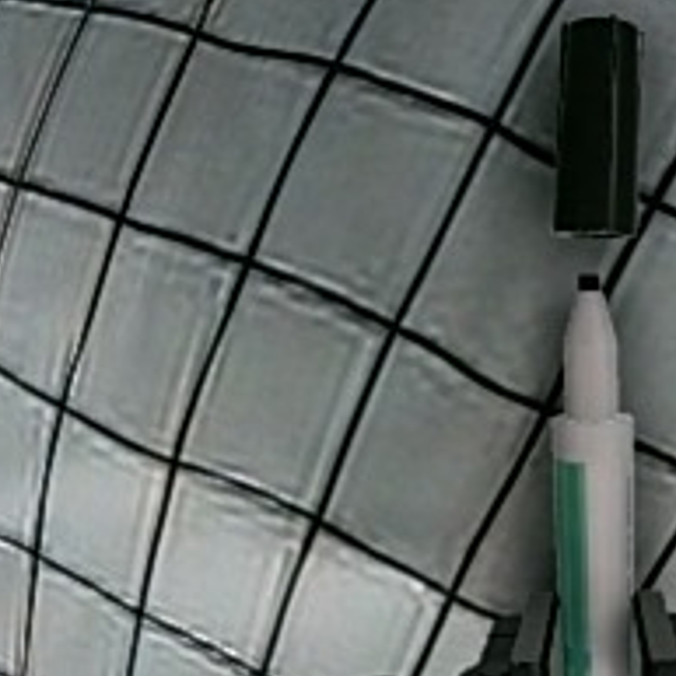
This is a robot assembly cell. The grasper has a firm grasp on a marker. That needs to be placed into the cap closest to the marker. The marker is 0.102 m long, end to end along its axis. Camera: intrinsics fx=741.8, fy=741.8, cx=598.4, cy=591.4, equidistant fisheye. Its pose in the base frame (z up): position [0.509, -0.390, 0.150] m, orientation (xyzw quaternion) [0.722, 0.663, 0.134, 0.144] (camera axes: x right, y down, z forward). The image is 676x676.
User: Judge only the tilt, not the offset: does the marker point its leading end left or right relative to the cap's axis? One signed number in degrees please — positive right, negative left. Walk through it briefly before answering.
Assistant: Leading end at [589, 275]
50 mm back along its center line: [594, 530]
If it were straight, that would be at [580, 529]
The difference has a component of 13.8 px right
At about 5.01 px/mm, that's 13.8 / 5.01 = 2.8 mm
Its tail end leans asin(2.8 / 50) = 3° that way, so its leading end points left
Answer: -3
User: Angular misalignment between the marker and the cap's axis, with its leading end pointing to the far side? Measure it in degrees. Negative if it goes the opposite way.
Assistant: +1
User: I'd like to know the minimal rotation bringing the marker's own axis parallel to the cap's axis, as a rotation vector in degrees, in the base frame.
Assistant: [0, 1, -3]
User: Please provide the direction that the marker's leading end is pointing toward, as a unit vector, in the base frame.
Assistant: [-1.00, 0.07, -0.02]
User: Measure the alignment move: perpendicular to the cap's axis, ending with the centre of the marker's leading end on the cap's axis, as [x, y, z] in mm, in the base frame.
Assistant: [0.1, 0.7, 0.1]
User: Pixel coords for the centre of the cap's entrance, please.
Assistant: [594, 235]
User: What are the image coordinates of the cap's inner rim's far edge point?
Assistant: [594, 237]
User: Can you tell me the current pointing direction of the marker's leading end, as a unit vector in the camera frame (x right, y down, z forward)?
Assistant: [-0.02, -0.93, -0.37]
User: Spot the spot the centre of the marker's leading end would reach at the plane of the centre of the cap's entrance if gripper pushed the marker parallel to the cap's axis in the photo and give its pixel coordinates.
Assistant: [590, 235]
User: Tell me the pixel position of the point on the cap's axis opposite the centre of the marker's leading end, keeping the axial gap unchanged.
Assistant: [593, 275]
